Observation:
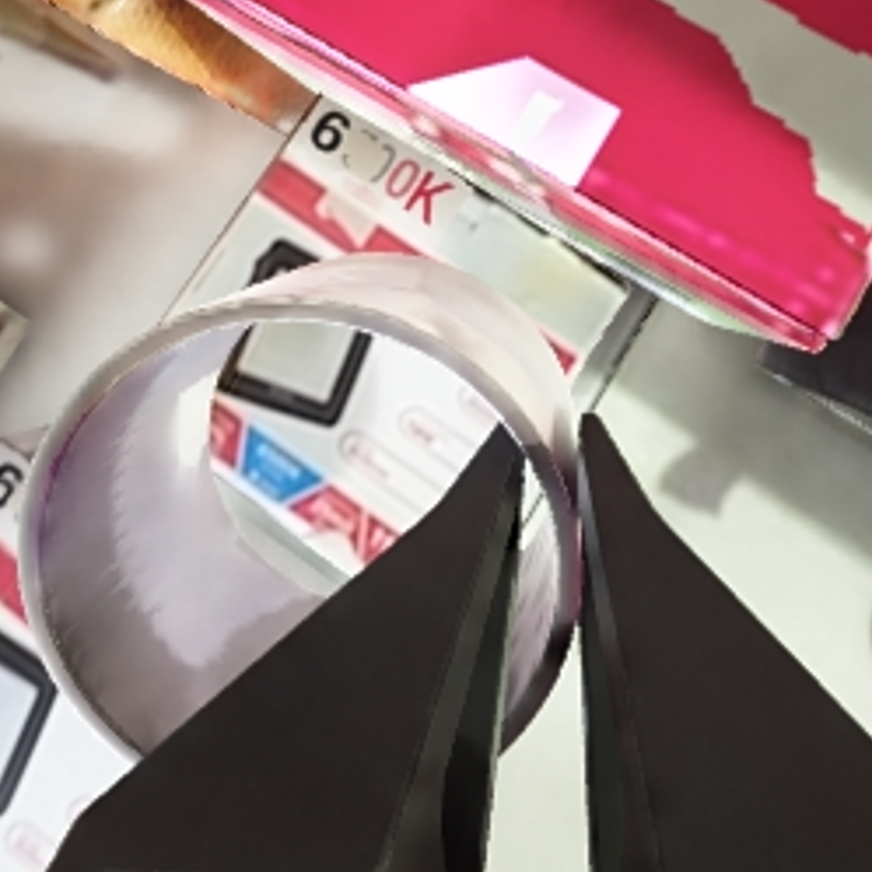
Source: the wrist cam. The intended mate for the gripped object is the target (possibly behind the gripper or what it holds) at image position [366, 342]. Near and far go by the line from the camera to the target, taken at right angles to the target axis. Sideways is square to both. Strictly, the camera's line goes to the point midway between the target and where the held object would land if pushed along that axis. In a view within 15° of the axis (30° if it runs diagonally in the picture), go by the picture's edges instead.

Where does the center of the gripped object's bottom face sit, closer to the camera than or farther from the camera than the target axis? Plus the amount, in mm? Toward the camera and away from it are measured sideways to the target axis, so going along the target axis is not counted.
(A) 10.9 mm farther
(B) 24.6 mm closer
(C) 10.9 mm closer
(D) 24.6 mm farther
C
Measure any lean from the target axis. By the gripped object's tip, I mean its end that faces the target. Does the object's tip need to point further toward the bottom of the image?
Yes
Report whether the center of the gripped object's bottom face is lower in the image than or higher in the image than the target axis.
Lower
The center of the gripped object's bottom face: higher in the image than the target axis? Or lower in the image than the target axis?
Lower
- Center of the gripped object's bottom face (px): (385, 442)
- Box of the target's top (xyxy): [101, 83, 635, 628]
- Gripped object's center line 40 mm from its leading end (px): (307, 559)
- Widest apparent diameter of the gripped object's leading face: 387 px
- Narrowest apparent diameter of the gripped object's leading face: 366 px
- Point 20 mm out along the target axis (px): (339, 347)
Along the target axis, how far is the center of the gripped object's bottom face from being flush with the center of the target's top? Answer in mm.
Can't tell exactly from this far: about 35 to 55 mm. A closer look would help.
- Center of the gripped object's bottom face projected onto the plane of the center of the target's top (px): (432, 409)
